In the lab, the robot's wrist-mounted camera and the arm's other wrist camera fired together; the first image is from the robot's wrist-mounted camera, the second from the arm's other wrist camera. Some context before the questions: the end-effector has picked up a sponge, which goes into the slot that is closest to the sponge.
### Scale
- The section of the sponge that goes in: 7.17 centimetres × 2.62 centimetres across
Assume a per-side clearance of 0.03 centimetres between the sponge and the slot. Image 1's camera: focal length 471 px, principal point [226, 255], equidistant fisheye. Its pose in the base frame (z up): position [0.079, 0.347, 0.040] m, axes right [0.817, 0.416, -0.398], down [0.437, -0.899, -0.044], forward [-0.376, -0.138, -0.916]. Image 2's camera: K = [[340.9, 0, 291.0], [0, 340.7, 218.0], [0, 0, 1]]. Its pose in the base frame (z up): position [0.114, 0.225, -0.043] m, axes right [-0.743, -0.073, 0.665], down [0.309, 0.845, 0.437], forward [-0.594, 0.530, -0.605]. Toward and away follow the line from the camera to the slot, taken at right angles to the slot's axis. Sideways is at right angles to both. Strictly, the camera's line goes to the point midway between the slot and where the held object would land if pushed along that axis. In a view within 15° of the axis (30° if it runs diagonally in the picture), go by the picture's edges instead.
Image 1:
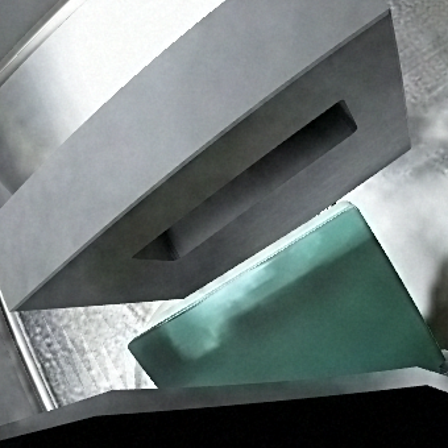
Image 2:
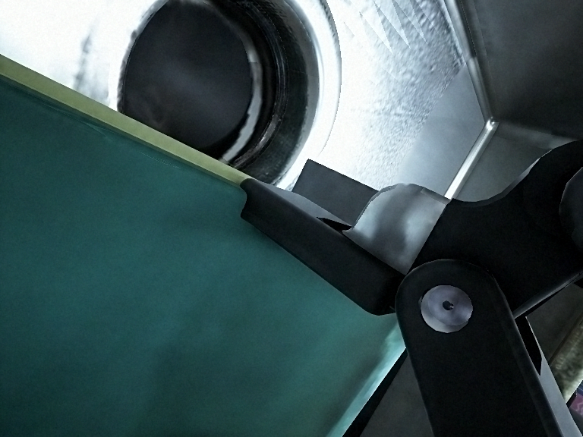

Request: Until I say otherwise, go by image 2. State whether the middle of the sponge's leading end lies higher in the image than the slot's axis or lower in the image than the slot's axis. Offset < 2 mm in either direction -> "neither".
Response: higher
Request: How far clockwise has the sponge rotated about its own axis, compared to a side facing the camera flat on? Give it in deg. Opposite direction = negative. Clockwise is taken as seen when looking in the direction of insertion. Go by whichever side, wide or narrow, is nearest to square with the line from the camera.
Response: 33
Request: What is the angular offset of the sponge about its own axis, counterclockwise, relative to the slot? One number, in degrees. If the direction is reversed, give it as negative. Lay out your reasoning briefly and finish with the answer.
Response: Across its leading end, its midline runs from [315, 421] to [422, 265]
Matched to the slot, that would run from [319, 426] to [417, 261]
So it's rolled about 4° clockwise
=> -4
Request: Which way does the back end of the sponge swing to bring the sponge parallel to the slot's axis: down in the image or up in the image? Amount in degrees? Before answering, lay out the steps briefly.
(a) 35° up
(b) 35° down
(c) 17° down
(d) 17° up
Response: Leading end at [366, 347]
50 mm back along its center line: [251, 322]
If it were straight, that would be at [279, 372]
The difference has a component of 59.4 px up in the image
At about 3.99 px/mm, that's 59.4 / 3.99 = 14.9 mm
Its back end leans asin(14.9 / 50) = 17° that way, so its leading end points down in the image
=> c
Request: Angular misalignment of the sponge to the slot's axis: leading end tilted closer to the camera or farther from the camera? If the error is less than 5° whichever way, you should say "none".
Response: closer
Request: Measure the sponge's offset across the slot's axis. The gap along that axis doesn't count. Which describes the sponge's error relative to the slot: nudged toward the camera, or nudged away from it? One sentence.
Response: It's nudged toward the camera.
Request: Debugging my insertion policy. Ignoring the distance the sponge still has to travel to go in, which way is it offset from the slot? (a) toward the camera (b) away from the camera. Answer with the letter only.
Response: a
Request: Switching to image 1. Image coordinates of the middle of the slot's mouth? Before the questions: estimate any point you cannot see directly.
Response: [247, 190]
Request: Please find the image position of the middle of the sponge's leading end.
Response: [237, 268]
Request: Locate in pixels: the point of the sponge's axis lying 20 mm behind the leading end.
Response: [277, 327]
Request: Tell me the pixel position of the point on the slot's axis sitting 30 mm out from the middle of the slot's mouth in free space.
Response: [303, 280]
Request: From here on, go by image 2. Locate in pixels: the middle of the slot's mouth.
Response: [362, 361]
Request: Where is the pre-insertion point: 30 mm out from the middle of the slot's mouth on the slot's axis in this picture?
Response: [324, 375]
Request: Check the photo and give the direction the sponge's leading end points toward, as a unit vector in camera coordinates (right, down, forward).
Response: [0.77, 0.34, 0.54]
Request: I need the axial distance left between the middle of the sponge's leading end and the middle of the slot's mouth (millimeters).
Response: 17.9
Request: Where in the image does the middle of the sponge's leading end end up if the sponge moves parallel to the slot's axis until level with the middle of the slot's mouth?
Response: [385, 341]
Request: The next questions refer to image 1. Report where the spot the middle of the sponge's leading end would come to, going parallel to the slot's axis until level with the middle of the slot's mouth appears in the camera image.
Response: [206, 215]
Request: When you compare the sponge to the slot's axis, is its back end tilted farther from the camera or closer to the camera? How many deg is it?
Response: 20° farther
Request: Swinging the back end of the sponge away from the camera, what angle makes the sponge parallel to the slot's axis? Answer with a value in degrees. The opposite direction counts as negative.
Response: -20
